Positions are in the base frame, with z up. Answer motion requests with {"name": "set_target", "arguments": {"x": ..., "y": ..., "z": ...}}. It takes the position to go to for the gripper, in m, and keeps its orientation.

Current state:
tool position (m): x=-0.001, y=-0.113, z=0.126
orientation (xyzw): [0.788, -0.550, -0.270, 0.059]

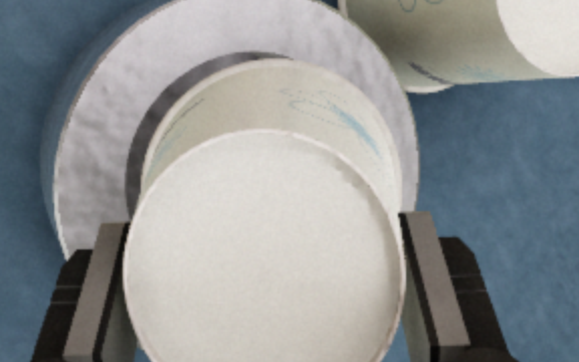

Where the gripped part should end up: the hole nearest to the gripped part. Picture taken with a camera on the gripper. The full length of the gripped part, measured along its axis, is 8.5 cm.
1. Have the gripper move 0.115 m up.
{"name": "set_target", "arguments": {"x": -0.001, "y": -0.113, "z": 0.241}}
